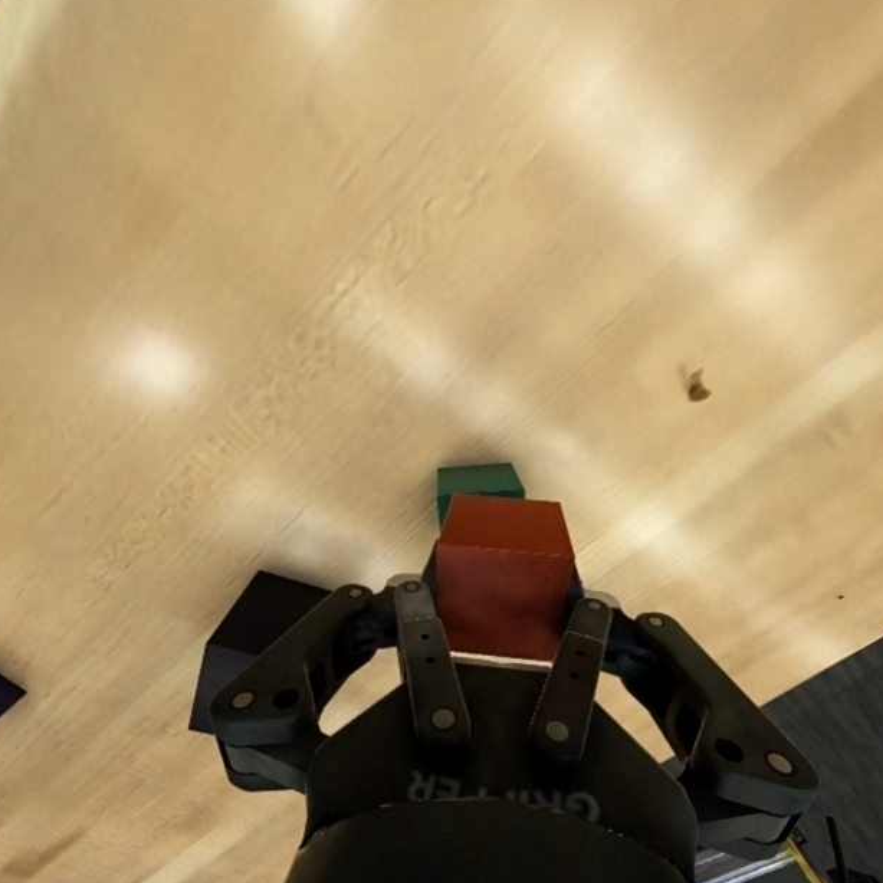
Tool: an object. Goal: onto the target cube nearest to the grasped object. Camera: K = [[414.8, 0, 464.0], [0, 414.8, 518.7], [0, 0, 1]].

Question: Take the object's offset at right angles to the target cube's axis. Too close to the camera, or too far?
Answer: Too far.
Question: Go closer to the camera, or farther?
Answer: Closer.
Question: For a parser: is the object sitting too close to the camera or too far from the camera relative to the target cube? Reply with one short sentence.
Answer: It is too far from the camera.
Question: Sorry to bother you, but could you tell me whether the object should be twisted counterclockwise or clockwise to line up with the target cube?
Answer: Counterclockwise
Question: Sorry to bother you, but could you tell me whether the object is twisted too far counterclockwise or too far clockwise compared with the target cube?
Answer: Clockwise
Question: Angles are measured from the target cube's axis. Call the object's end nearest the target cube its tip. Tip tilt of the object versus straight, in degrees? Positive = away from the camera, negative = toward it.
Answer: +2°
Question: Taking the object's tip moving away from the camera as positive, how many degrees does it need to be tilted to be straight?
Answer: -2°
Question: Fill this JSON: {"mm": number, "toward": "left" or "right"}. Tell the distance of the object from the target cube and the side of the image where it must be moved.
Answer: {"mm": 7.8, "toward": "left"}
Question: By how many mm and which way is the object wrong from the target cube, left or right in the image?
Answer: 7.8 mm right
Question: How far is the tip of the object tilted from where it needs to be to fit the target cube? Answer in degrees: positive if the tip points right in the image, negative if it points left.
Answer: +9°
